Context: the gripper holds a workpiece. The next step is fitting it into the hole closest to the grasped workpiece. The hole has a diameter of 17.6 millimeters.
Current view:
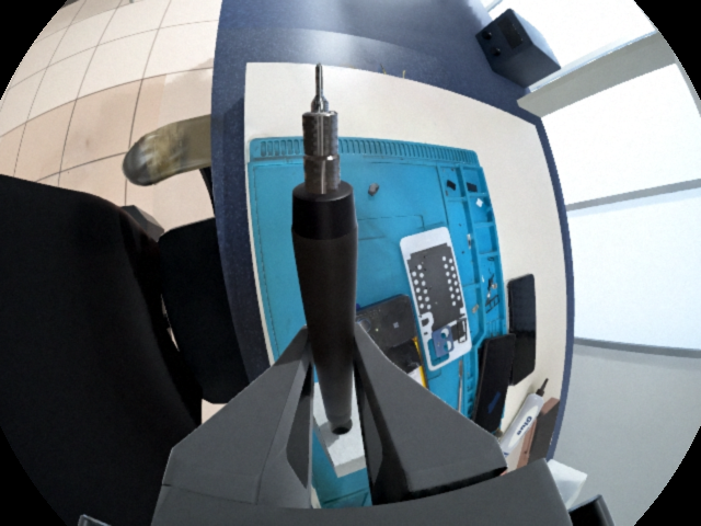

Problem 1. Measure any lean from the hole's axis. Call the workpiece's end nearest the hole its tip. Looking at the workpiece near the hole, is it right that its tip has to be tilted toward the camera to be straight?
Yes
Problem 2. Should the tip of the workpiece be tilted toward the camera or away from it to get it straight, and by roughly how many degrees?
Toward the camera, 4°
